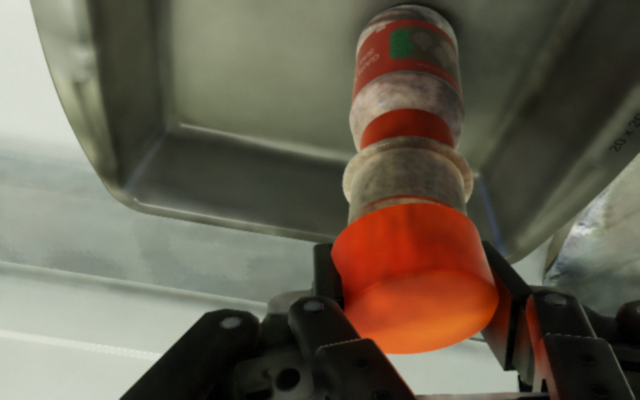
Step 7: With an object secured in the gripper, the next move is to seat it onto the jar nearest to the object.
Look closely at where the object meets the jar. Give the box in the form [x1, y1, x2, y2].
[250, 30, 560, 340]
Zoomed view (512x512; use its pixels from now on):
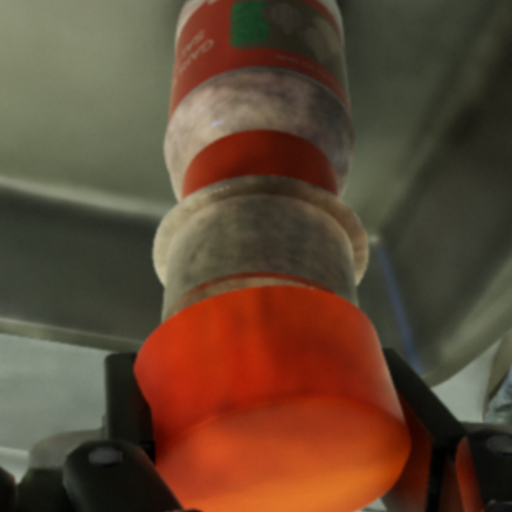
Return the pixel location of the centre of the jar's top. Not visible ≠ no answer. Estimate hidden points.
(259,340)
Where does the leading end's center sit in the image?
(254,364)
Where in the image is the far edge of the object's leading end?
(255,430)
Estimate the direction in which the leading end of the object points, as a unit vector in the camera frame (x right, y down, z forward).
[-0.06, -0.74, 0.67]
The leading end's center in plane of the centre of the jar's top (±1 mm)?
No
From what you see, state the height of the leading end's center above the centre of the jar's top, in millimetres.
13 mm
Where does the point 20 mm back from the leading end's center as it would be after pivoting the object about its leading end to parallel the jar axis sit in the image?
(255,462)
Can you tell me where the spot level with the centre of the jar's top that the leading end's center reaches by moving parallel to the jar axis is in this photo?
(253,310)
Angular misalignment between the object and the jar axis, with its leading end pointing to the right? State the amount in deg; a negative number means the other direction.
-8.9
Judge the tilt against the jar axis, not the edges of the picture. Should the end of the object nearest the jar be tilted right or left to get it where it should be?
right
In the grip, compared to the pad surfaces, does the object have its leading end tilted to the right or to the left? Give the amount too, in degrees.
Left, 1.9 deg
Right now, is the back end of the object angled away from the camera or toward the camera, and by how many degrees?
Away from the camera, 2.1 degrees
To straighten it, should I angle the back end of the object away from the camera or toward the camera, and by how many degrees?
Toward the camera, 2.1 degrees
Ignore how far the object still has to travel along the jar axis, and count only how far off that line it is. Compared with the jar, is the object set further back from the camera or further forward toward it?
Further forward
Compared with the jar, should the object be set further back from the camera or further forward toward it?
Further back
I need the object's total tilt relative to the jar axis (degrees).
9.1 deg
